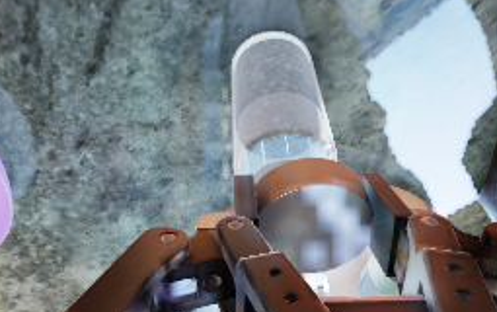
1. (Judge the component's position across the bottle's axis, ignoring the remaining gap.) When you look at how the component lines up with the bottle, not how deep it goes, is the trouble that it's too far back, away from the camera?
No
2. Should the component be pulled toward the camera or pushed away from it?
pushed
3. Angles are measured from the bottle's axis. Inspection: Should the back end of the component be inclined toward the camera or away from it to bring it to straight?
The back end should be inclined 7° away from the camera.
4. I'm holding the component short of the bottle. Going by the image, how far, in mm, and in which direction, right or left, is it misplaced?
5.8 mm, right
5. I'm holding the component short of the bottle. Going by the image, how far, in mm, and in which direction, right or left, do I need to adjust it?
5.8 mm, left
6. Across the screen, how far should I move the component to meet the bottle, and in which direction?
5.8 mm to the left
